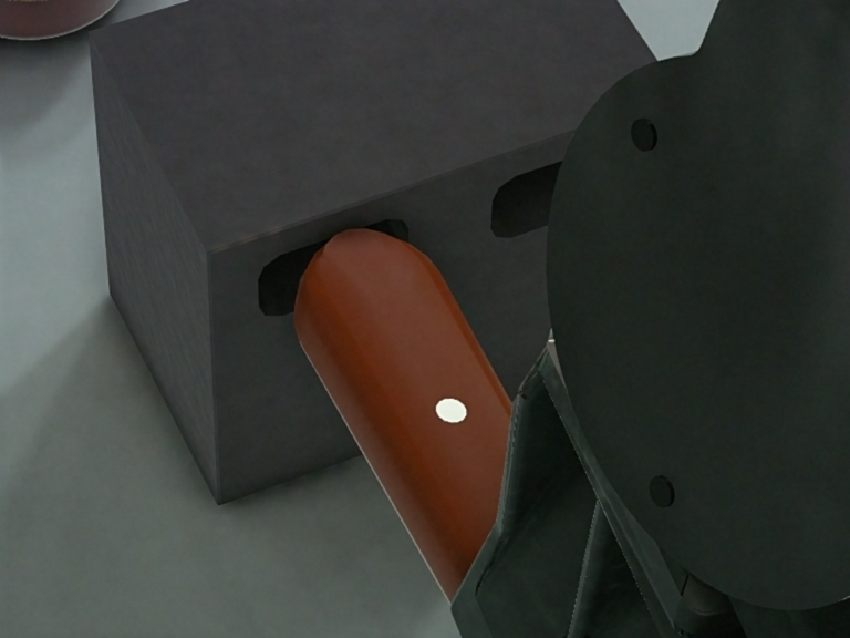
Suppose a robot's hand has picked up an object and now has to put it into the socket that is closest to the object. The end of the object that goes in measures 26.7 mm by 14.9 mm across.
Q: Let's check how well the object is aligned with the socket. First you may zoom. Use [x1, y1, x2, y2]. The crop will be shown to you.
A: [180, 130, 680, 630]
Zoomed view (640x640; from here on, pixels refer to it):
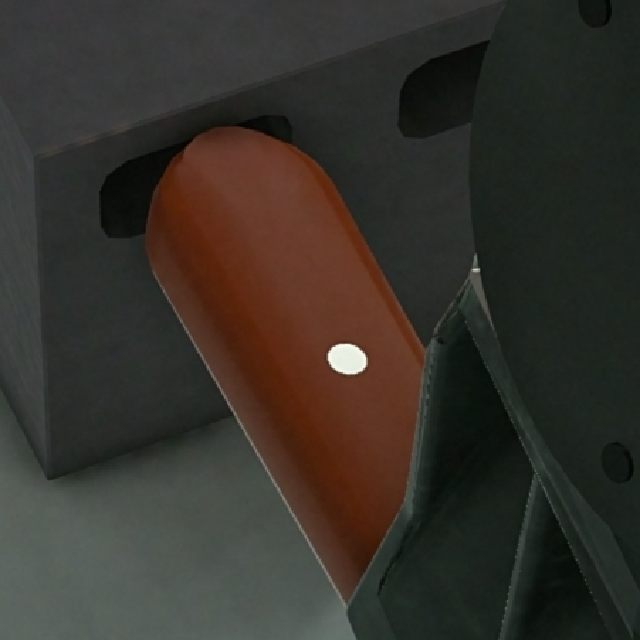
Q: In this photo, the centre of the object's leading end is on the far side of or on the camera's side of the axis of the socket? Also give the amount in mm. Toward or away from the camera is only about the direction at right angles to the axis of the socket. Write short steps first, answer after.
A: Leading end at [207, 164], socket at [196, 176]
Gap along the axis ≈ 1.1 mm
Pushed straight in, it lands at [204, 158]
Its miss has a component of 12.3 px towards the camera
Scale that way ≈ 4.21 px/mm
Offset = 12.3 / 4.21 = 2.9 mm
Answer: 2.9 mm to the camera's side
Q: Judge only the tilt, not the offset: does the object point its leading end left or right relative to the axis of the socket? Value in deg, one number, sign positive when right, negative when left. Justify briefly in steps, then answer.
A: Leading end at [207, 164]
50 mm back along its center line: [359, 436]
If it were straight, that would be at [361, 433]
The difference has a component of 2.5 px left
At about 7.63 px/mm, that's 2.5 / 7.63 = 0.3 mm
Its rear end leans asin(0.3 / 50) = 0° that way
Answer: 0
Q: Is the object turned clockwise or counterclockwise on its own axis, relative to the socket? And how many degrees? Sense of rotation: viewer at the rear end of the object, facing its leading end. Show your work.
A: Across its leading end, its midline runs from [167, 173] to [246, 155]
Matched to the socket, that would run from [167, 177] to [247, 150]
So it's rolled about 9° clockwise
Answer: 9° clockwise
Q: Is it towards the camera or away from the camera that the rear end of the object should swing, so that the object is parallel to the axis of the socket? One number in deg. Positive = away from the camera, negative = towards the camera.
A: -1
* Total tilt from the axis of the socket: 1°
